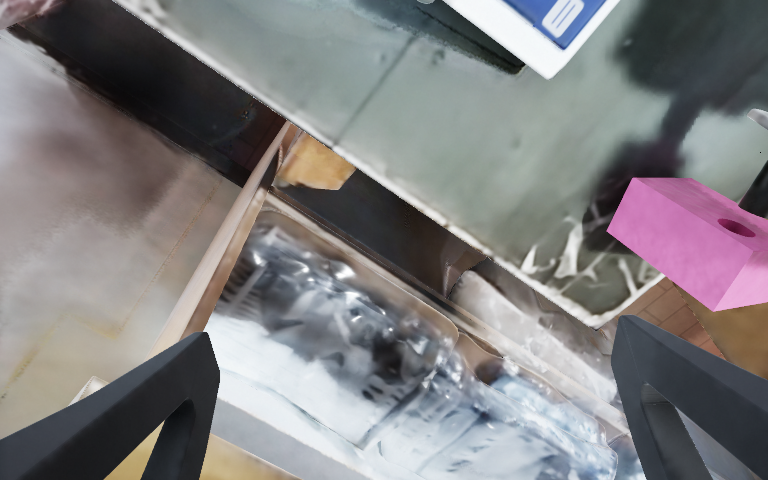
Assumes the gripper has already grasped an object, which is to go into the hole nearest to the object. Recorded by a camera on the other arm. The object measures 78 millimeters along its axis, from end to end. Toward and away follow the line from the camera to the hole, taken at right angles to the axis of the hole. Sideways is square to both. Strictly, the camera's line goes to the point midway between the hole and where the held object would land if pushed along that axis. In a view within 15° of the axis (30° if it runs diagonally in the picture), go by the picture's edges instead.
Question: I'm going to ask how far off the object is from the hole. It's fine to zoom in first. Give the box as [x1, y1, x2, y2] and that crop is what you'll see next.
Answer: [668, 170, 768, 270]
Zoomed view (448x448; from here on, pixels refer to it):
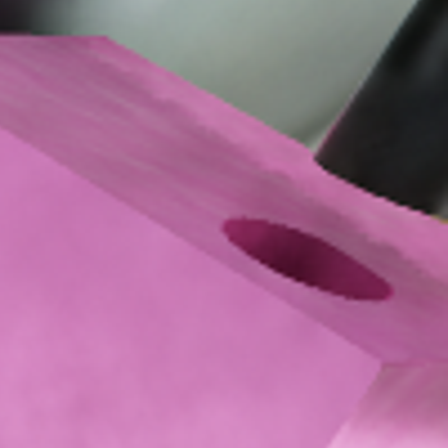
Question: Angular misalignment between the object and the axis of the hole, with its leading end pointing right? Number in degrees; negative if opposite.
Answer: -1
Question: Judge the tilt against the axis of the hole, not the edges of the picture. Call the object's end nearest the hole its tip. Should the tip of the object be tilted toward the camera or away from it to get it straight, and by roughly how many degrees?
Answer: Away from the camera, 5°
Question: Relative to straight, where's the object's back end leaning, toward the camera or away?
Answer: It's leaning away from the camera.
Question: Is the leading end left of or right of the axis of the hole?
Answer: right
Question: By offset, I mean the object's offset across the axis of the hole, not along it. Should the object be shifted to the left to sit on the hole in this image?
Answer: Yes
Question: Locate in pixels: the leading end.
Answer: (387, 189)
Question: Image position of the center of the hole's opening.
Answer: (306, 258)
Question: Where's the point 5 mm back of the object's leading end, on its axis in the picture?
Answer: (413, 151)
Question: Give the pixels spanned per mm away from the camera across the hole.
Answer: 2.7
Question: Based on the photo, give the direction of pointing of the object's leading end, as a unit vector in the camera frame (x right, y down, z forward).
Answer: [-0.27, 0.84, 0.46]
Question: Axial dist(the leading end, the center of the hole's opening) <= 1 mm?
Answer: no
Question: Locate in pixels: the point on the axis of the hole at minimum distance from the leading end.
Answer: (357, 178)
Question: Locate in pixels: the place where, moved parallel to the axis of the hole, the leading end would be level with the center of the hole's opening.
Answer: (335, 269)
